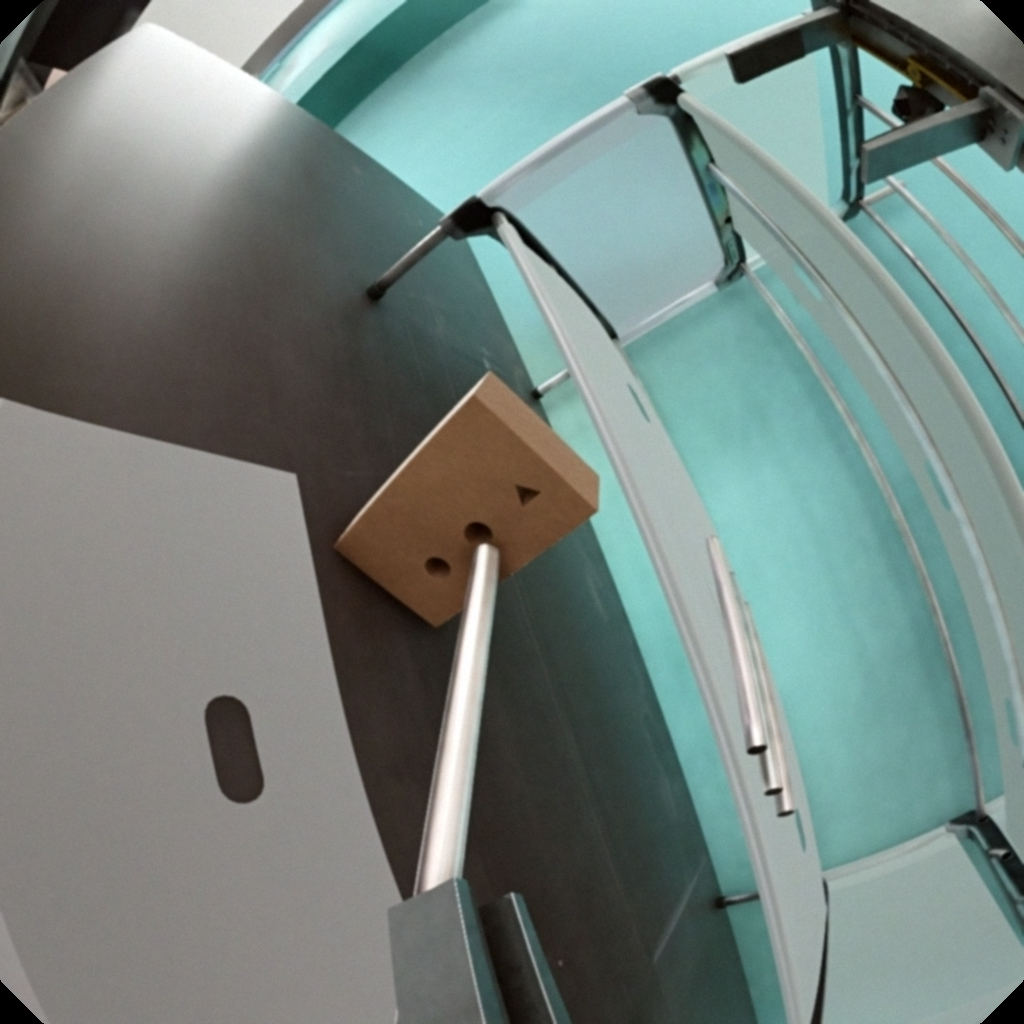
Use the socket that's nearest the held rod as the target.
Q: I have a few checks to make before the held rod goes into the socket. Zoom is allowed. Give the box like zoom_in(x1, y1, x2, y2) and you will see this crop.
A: zoom_in(430, 500, 550, 620)
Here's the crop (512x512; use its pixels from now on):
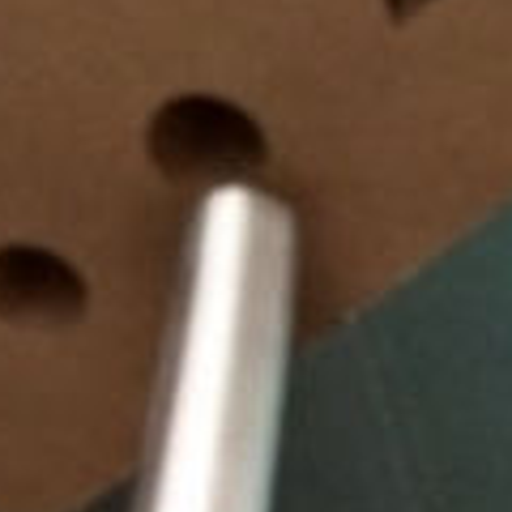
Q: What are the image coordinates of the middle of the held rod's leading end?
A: (243, 233)
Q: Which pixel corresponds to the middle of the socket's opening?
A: (206, 146)
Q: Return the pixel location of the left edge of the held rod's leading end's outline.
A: (188, 217)
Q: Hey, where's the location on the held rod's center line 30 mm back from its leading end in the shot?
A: (209, 448)
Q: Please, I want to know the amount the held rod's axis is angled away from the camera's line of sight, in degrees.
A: 40.9°
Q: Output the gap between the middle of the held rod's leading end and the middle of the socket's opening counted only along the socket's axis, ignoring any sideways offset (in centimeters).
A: 0.4 cm
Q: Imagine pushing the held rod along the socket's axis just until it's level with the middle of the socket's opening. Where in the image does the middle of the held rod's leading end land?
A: (250, 212)
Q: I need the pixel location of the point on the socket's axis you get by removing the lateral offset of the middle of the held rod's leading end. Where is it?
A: (198, 166)
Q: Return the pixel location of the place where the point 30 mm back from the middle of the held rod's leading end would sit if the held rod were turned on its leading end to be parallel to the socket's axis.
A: (173, 435)
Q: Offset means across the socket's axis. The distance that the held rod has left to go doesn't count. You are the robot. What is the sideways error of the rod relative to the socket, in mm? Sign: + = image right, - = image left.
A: +7 mm
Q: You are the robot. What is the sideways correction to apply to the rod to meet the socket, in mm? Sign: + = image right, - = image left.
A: -7 mm
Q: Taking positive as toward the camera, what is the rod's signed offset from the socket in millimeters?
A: -6 mm
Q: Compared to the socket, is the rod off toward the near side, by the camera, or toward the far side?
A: Toward the far side, 6 mm.
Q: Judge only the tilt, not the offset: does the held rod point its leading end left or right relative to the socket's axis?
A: Left
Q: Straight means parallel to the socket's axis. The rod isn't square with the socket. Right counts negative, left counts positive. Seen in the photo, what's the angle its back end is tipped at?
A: -6.6°
